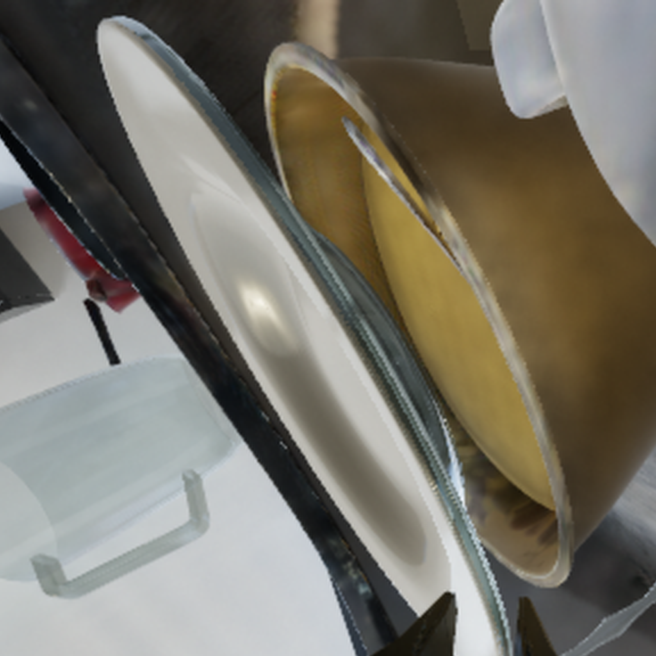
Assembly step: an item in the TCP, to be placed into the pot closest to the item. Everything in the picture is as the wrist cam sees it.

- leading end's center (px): (373, 385)
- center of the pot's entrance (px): (403, 368)
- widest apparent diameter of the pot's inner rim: 561 px
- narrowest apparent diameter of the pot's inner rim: 130 px
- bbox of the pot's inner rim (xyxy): [275, 69, 557, 576]
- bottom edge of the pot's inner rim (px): (506, 563)
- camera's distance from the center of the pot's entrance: 19.0 cm
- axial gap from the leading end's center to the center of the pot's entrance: 14 mm
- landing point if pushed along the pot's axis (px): (405, 368)
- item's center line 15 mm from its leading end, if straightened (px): (338, 403)

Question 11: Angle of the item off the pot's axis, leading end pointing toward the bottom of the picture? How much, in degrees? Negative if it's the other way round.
-1

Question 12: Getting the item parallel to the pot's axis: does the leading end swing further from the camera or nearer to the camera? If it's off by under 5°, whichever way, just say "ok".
nearer

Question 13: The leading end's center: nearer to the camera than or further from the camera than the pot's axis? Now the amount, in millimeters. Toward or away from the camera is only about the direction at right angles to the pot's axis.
Can't tell exactly from this view: somewhere between 18 mm nearer and 0 mm. I'd look again from closer, or from another side.
